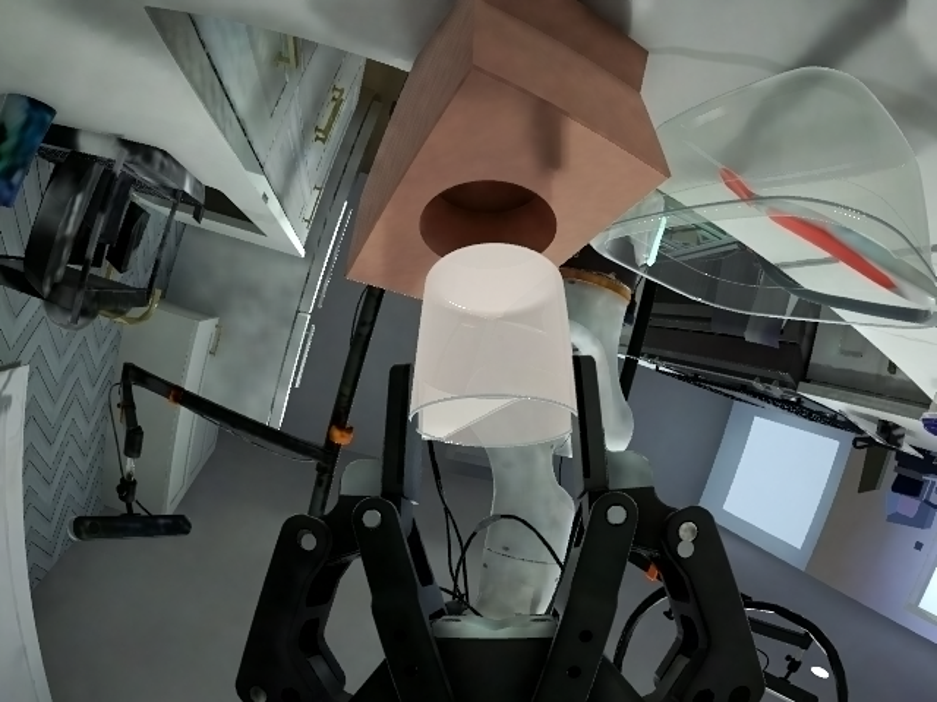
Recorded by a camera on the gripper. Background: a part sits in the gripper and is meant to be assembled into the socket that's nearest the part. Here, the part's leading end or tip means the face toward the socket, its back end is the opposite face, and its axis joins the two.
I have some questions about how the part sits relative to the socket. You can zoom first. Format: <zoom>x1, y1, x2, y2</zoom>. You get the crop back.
<zoom>190, 110, 630, 550</zoom>
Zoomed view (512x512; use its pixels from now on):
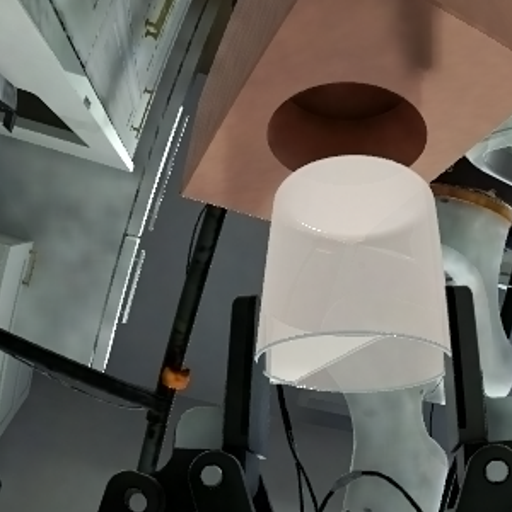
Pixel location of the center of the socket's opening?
(347, 139)
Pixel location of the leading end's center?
(354, 199)
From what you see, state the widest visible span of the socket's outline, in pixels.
160 px
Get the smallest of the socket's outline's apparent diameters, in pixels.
103 px
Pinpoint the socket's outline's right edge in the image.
(426, 140)
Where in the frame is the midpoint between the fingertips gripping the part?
(353, 296)
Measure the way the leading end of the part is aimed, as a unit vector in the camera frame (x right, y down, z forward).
[0.02, -0.90, 0.43]
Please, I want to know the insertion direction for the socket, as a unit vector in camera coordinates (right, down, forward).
[0.02, -0.90, 0.43]
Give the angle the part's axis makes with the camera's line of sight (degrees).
56°
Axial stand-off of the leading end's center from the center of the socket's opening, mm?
19.5 mm
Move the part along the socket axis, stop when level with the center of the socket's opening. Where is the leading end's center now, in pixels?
(353, 145)
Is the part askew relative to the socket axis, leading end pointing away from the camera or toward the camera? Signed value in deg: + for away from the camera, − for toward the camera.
0
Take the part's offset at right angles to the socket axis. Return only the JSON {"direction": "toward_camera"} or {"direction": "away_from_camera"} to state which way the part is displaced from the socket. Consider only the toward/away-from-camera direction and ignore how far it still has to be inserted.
{"direction": "away_from_camera"}
